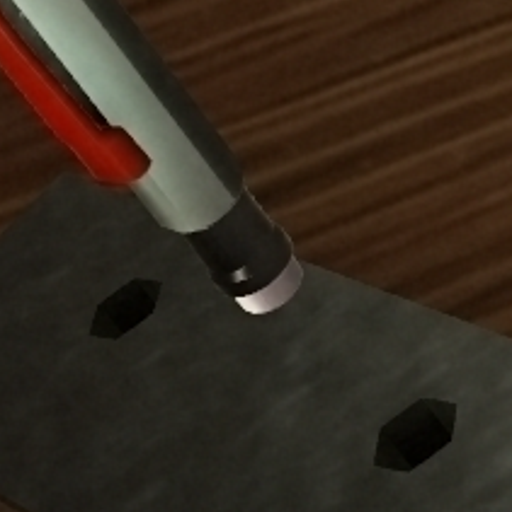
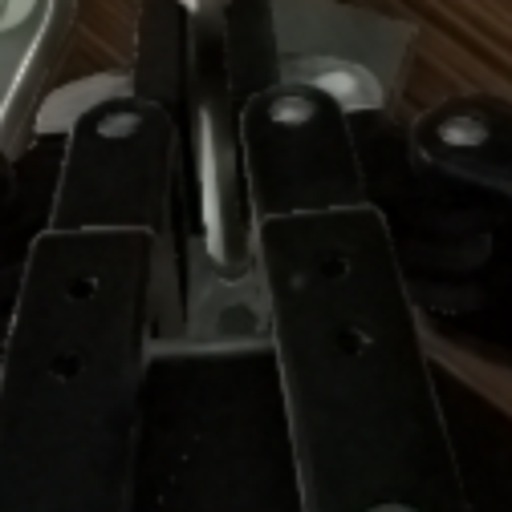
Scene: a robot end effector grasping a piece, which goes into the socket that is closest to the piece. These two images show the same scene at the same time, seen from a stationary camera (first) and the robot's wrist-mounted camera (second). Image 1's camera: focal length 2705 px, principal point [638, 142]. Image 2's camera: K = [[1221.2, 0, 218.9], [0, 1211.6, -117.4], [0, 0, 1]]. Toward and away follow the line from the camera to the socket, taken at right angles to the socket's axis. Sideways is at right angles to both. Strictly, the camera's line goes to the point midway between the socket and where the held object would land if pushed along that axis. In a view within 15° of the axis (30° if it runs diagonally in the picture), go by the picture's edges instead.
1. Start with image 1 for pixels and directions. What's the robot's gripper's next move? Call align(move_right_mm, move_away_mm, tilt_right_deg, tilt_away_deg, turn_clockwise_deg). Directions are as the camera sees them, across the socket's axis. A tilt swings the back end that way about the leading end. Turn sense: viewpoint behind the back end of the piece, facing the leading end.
align(2.0, -2.2, -1, 0, 0)
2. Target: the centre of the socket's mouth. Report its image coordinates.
[415, 434]
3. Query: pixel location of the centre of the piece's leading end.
[274, 290]
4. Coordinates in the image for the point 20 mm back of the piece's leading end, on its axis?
[155, 134]
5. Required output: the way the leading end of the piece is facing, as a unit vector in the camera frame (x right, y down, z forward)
[0.44, 0.70, 0.56]
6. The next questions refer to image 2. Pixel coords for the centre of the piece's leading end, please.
[232, 270]
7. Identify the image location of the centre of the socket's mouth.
[237, 325]
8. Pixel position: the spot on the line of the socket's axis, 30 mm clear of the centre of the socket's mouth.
[231, 265]
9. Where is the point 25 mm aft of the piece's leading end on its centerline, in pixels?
[227, 215]
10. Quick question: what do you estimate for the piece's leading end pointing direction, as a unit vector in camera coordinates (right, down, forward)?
[0.05, 0.65, 0.76]
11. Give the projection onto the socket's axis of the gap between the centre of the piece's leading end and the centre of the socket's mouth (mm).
20.9
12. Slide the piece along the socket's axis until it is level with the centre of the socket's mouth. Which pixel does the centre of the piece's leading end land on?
[236, 311]
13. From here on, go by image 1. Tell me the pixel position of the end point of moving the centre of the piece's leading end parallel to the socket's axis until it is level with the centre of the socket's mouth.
[390, 437]
